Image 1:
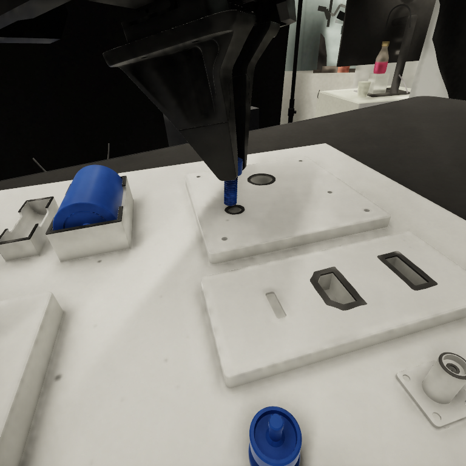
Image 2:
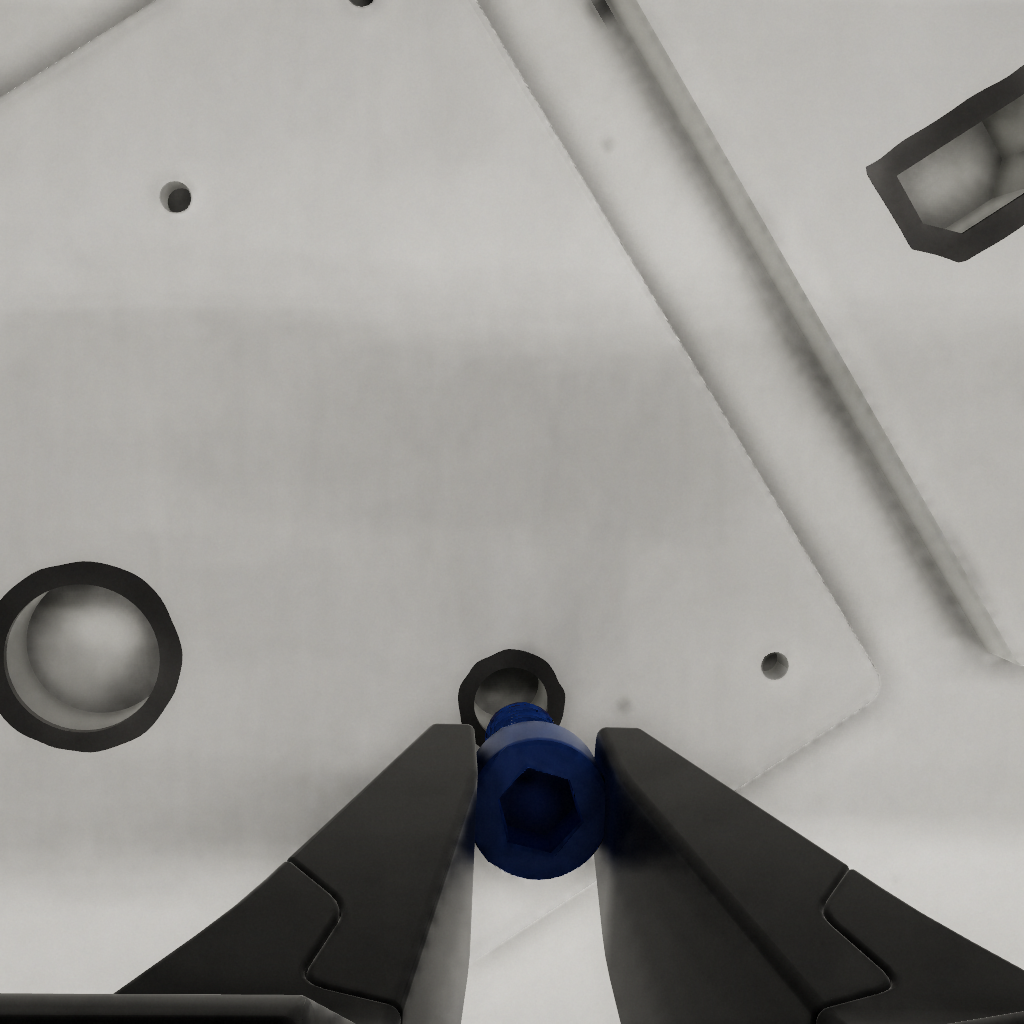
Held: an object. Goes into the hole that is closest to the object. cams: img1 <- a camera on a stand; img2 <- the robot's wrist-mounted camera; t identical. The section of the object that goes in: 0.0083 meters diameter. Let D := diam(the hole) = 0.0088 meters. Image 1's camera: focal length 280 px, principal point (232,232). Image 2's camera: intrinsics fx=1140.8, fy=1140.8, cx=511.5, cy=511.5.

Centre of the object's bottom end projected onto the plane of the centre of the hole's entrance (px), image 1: (230,209)
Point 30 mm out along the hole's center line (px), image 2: (542,793)
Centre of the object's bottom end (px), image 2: (520,736)
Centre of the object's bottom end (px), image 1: (230,203)
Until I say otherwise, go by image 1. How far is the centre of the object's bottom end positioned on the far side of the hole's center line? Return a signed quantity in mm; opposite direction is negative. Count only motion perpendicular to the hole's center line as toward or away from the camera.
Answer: 0
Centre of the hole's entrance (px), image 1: (234,209)
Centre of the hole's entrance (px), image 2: (511,704)
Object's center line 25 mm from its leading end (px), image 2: (538,797)
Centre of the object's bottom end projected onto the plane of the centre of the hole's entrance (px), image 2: (516,724)
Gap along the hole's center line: 5 mm
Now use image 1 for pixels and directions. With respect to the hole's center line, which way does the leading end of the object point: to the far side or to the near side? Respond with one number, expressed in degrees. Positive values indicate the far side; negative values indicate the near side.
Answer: -1
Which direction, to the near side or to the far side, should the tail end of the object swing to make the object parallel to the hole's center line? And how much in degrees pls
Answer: Near side, 1°
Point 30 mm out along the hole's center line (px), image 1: (232,165)
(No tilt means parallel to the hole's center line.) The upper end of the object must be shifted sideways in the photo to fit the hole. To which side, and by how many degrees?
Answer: Left, 5°
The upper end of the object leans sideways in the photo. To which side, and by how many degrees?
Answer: Right, 5°
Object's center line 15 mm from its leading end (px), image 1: (231,181)
